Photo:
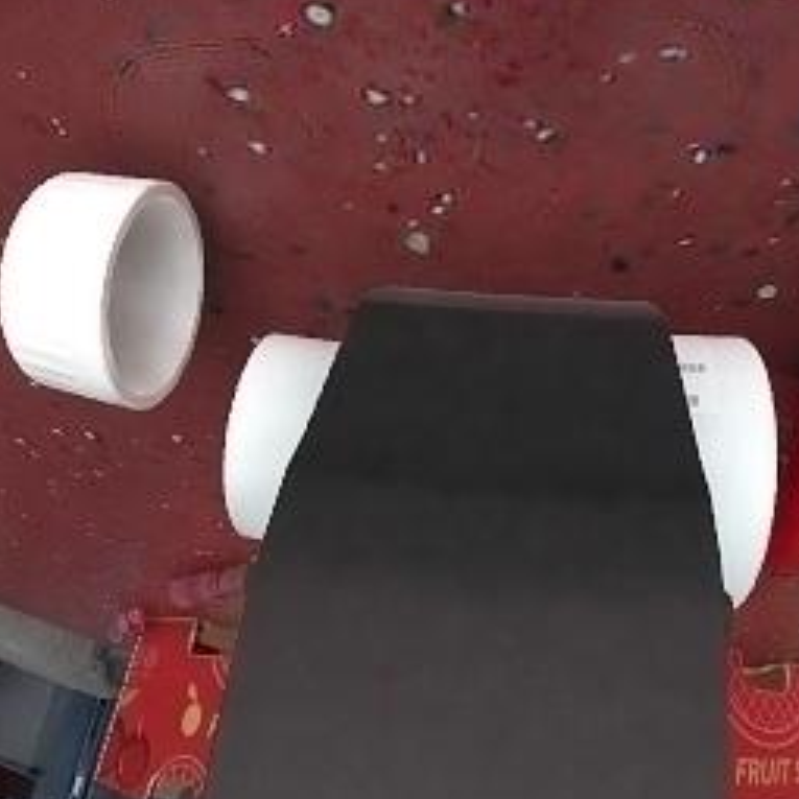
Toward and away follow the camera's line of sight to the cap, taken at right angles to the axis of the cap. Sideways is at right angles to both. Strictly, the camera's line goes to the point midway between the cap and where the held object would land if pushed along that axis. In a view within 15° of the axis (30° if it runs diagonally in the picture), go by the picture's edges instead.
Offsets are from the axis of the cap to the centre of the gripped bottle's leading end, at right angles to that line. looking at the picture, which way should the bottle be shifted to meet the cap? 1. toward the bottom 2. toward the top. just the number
2
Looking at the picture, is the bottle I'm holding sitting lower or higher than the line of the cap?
lower
